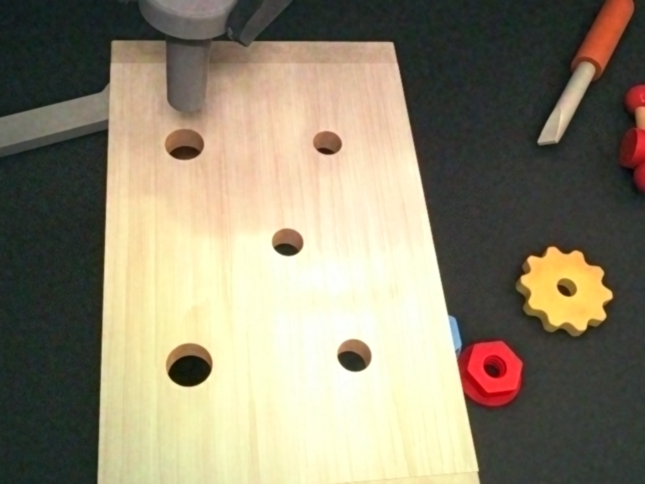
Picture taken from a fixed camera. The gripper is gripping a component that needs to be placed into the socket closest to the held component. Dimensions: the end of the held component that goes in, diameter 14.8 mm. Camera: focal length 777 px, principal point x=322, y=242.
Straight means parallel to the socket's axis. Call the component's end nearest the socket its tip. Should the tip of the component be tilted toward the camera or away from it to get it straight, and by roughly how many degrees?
Away from the camera, 4.1°

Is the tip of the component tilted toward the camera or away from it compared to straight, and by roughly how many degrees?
Toward the camera, 4.1°

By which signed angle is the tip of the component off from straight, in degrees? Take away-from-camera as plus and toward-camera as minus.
-4.1°

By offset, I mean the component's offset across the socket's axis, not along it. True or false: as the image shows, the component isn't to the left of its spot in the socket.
True

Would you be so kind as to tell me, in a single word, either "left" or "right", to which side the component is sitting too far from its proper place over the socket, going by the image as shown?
right

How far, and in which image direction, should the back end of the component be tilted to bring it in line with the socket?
3.8° to the left

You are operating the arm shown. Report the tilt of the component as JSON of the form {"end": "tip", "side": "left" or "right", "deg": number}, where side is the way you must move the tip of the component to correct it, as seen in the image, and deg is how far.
{"end": "tip", "side": "right", "deg": 3.8}

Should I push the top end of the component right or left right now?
Left

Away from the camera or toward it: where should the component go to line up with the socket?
Toward it

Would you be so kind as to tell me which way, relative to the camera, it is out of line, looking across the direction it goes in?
Away from the camera
